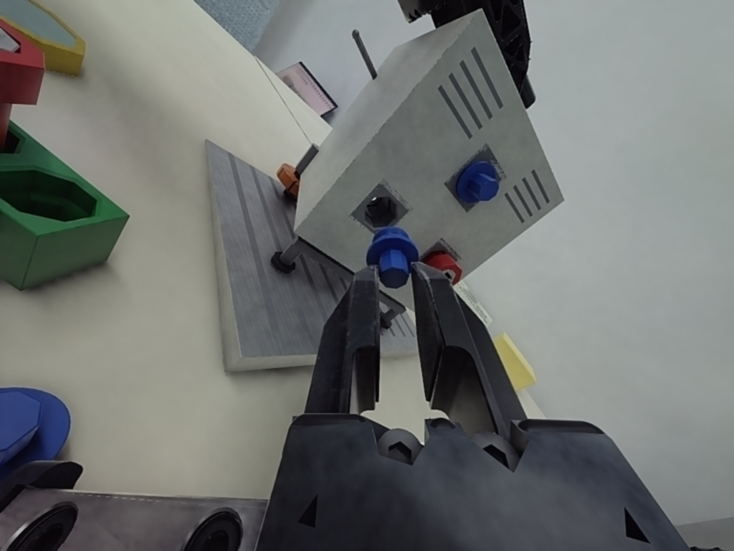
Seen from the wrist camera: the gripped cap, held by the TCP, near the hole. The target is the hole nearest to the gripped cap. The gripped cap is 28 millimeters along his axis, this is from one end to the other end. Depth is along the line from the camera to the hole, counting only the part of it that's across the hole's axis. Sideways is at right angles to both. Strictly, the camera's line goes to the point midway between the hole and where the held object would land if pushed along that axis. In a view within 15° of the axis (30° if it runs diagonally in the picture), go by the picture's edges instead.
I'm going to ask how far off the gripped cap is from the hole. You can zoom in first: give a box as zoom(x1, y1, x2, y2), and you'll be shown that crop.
zoom(320, 170, 470, 320)
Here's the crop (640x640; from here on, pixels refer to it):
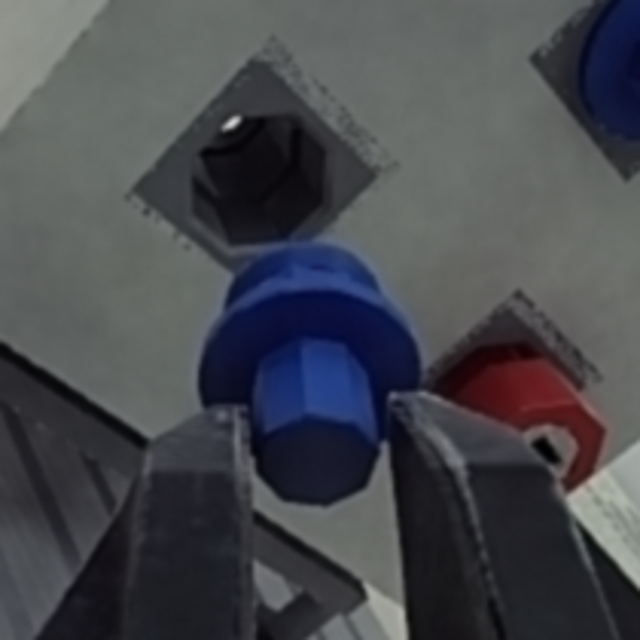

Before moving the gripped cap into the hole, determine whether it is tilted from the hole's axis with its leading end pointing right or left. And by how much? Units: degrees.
Right, 11°

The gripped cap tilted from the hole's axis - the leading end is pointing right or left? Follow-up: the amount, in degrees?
Right, 11°

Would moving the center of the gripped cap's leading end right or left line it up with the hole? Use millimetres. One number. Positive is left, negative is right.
-2.3

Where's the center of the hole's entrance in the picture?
[261, 185]

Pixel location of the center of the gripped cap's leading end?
[301, 303]

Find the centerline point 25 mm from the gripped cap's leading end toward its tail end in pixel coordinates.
[315, 443]

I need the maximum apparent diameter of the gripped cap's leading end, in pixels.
151 px

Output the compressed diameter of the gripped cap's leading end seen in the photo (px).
128 px

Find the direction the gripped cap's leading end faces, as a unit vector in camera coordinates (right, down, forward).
[0.02, -0.64, 0.77]

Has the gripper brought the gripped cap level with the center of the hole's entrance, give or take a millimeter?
No

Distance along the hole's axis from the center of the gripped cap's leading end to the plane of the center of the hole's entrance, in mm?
32.0 mm

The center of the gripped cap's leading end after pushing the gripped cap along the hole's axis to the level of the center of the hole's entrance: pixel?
[243, 187]

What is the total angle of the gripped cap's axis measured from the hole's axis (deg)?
11°
